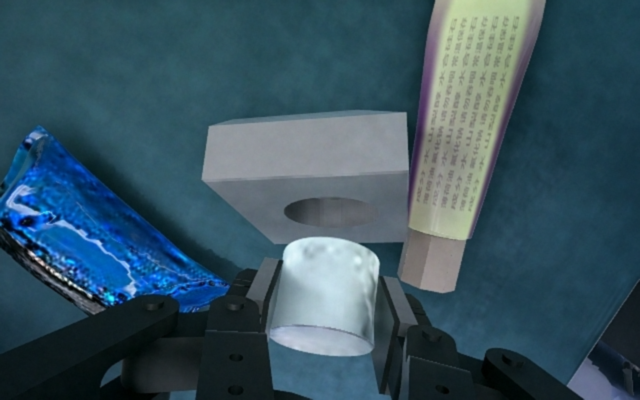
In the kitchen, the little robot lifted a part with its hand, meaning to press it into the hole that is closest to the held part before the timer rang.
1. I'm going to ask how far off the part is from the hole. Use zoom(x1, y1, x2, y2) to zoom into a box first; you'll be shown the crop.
zoom(200, 140, 420, 360)
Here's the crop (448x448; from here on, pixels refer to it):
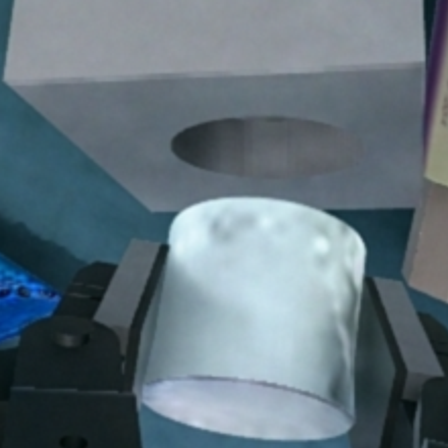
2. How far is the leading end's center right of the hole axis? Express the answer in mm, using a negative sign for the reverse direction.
0.2
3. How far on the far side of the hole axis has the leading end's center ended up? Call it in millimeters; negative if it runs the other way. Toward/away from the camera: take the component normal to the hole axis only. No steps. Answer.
-0.4
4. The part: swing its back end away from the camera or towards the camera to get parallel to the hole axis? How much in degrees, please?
12.6 degrees away
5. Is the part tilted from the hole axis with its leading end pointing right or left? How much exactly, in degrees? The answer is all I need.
5.3 degrees right
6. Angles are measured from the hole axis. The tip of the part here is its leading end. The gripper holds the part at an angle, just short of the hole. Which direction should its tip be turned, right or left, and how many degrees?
Left, 5.3 degrees
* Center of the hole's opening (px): (268, 150)
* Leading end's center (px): (267, 241)
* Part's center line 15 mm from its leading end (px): (257, 323)
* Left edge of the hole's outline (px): (170, 148)
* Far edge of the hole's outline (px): (267, 178)
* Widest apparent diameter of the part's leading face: 196 px
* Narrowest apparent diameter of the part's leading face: 83 px
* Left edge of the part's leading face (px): (171, 231)
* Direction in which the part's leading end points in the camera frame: [0.13, -0.84, 0.53]
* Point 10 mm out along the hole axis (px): (266, 203)
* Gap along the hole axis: 17.1 mm
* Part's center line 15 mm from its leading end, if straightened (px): (265, 328)
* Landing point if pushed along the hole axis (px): (269, 150)
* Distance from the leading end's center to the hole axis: 0.5 mm
